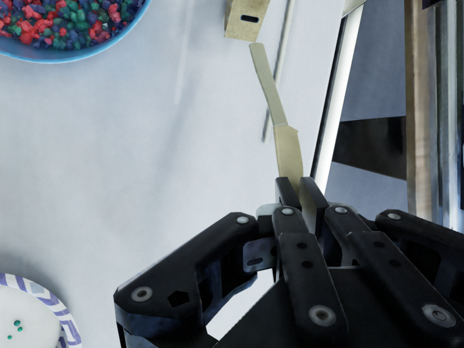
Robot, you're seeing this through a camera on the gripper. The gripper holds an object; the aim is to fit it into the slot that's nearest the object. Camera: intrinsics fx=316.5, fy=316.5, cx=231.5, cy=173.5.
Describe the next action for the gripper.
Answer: Tilt the object's tail end 7 degrees left and 8 degrees farther from the camera, pivoting on its leading end. Twist it 8 degrees clockwise, as seen from its tail end. Move the object 4.3 mm left and 1.2 mm closer to the camera. Then slide it straight in.

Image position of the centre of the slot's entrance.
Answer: (249, 18)

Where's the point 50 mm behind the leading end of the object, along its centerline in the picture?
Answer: (266, 89)

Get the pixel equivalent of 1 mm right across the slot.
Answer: 1.3

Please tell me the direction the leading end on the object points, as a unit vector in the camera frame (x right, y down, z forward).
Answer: [-0.10, -0.84, 0.53]

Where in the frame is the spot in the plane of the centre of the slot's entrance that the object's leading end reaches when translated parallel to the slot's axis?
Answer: (255, 19)

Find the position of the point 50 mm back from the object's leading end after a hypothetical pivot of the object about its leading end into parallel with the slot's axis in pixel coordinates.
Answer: (257, 97)
